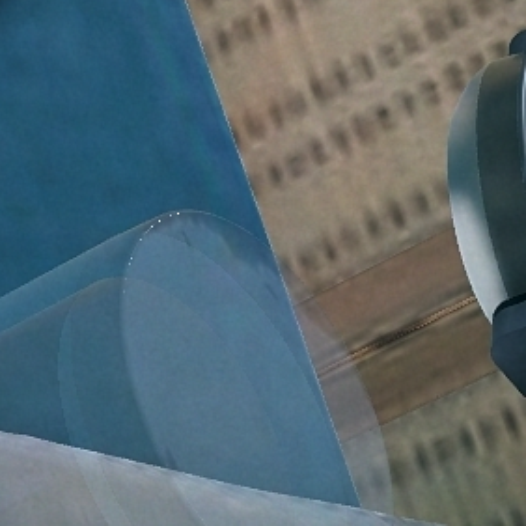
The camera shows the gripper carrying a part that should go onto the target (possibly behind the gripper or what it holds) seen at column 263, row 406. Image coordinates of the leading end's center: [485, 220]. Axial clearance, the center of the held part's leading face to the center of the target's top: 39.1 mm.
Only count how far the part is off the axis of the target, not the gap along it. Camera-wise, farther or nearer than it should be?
Farther
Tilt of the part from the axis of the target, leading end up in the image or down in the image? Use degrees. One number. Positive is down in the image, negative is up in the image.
-15
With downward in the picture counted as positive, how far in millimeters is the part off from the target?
-10 mm
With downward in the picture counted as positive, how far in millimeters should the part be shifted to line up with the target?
+10 mm
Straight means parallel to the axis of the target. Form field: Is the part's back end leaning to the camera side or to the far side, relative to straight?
The back end leans 8° to the far side.
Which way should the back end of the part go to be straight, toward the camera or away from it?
Toward the camera, by 8°.
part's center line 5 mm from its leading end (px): [517, 214]
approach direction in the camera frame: [-0.75, 0.42, 0.52]
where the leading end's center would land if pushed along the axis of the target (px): [282, 322]
